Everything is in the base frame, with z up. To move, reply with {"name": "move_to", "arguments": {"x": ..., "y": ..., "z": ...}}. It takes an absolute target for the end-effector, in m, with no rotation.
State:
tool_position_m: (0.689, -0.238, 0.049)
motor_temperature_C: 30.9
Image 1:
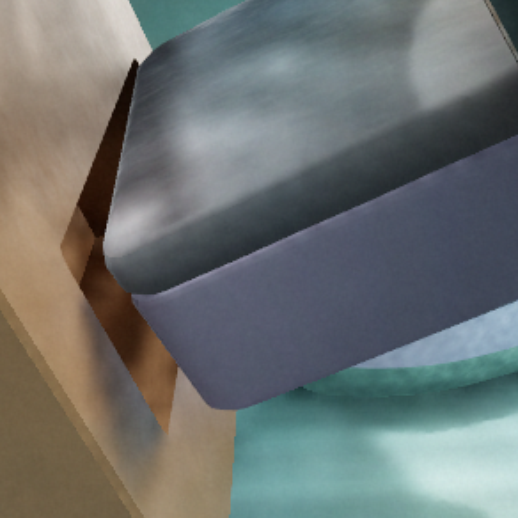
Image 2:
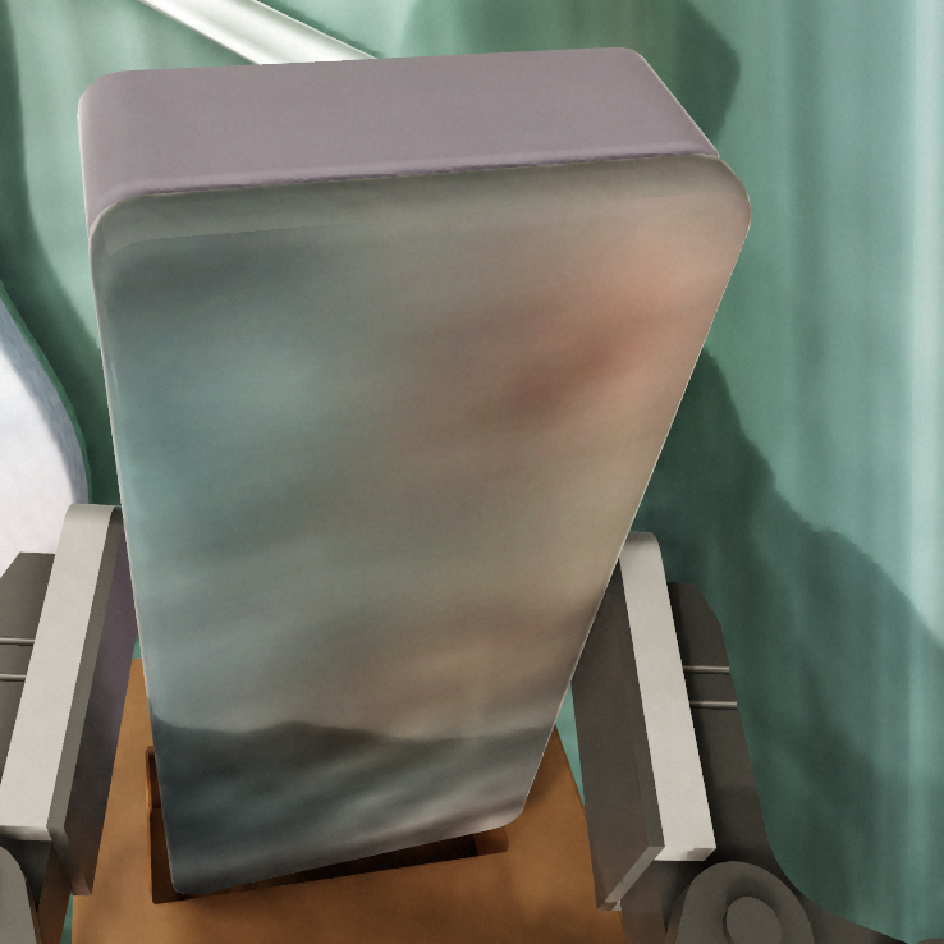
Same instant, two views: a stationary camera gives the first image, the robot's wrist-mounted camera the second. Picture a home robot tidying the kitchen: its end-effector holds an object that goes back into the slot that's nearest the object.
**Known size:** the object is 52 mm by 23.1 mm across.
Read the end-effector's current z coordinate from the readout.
0.049 m
